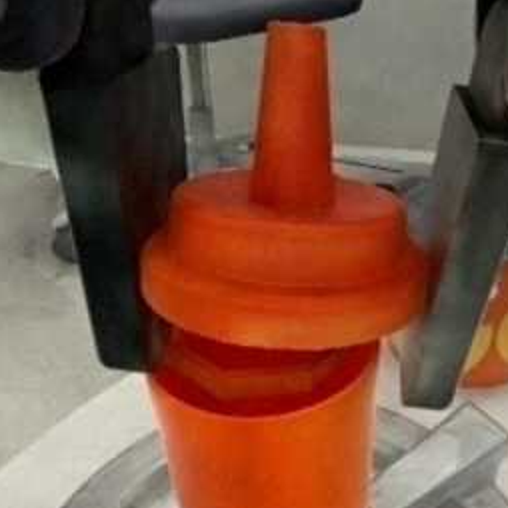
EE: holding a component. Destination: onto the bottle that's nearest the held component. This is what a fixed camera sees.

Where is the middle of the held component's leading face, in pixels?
(287, 284)
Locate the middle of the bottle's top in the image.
(262, 309)
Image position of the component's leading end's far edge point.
(280, 242)
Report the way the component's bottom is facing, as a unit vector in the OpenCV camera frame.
[-0.11, 0.92, 0.36]
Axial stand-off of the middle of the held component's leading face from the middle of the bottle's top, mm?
9 mm
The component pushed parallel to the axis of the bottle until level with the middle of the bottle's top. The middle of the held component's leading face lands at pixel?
(288, 336)
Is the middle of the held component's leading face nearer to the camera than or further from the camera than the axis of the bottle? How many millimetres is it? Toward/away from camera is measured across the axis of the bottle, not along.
7 mm nearer
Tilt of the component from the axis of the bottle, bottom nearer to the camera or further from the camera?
Nearer
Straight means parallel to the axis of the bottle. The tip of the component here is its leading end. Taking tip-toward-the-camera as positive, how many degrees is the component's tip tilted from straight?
12 degrees
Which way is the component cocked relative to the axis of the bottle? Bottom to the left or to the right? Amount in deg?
6° left
